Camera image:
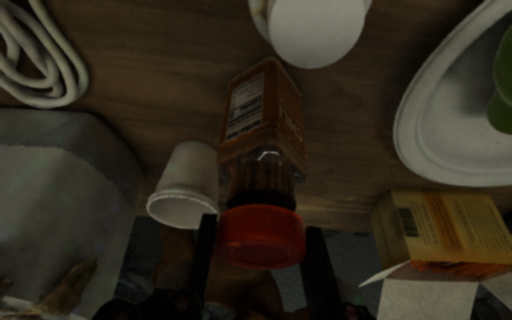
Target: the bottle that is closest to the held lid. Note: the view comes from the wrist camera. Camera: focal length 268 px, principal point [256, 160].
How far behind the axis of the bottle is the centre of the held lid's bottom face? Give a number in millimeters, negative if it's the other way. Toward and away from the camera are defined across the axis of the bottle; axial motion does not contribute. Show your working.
Leading end at [261, 225], bottle at [261, 206]
Gap along the axis ≈ 10.3 mm
Pushed straight on, it lands at [261, 208]
Its miss has a component of 1.6 px away from the viewer
Scale that way ≈ 0.92 px/mm
Offset = 1.6 / 0.92 = 1.7 mm
Answer: 1.7
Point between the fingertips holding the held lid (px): [259, 227]
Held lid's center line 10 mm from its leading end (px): [260, 244]
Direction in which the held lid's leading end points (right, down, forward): [0.04, -0.77, 0.63]
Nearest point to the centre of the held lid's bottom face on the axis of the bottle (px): [260, 224]
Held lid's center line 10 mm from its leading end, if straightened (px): [260, 245]
